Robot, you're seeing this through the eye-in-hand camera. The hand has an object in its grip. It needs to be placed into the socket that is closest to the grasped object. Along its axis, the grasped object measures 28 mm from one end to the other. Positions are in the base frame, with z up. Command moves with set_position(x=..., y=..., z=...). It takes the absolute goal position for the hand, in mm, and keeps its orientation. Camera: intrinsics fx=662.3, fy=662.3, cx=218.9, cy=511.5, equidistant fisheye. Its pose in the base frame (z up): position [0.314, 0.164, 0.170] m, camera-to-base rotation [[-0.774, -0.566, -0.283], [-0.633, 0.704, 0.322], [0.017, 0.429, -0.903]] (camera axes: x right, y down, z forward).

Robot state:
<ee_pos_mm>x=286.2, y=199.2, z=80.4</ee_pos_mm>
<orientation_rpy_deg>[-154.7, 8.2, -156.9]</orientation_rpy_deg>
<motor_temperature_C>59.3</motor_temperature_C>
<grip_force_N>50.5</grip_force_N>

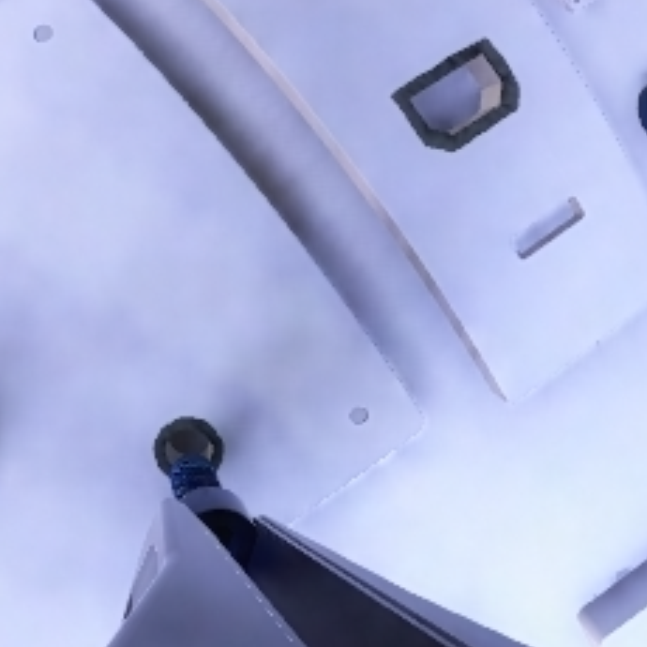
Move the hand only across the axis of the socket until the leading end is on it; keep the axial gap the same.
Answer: set_position(x=287.9, y=198.2, z=80.4)
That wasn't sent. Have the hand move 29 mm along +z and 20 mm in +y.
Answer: set_position(x=286.2, y=219.2, z=109.4)
